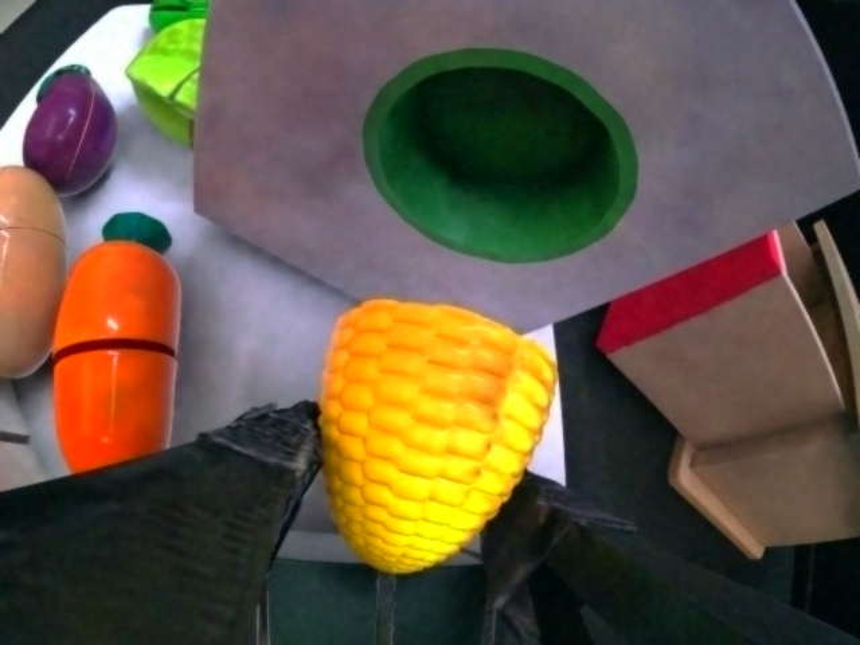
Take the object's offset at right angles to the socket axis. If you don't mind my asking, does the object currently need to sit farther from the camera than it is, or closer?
closer
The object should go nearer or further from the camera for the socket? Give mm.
Nearer, 22.2 mm.
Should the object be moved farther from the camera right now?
No
